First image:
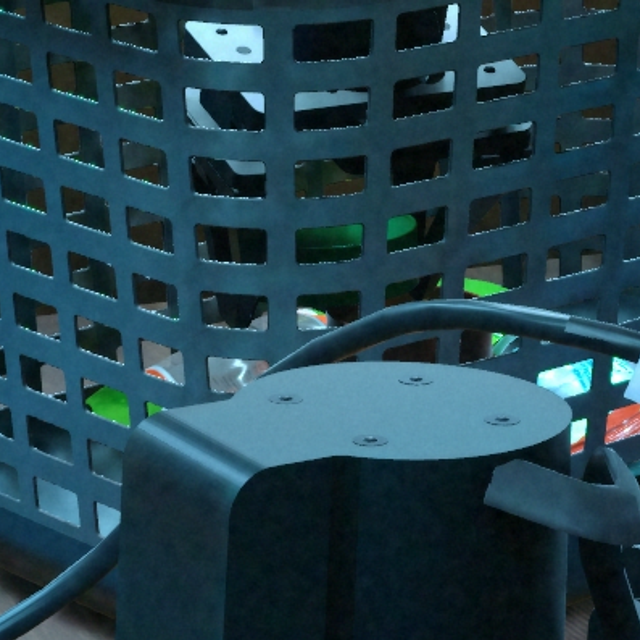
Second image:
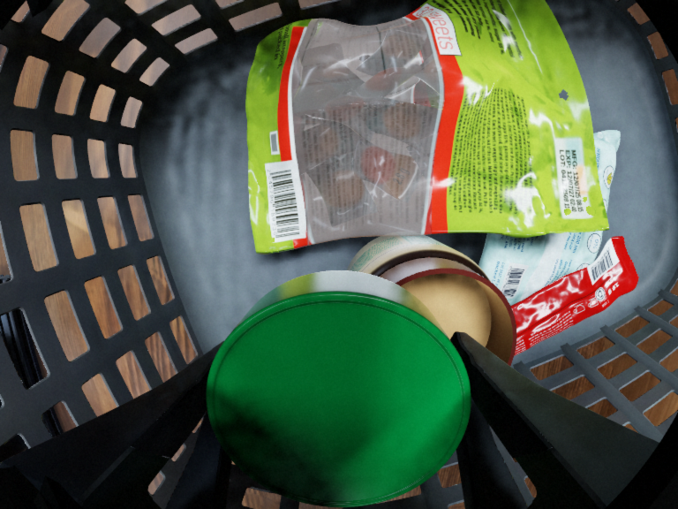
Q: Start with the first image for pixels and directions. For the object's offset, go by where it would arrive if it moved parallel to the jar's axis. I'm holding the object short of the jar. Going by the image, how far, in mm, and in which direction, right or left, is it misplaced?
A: 29.3 mm, left

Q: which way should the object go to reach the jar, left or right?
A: right

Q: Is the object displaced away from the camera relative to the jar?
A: No
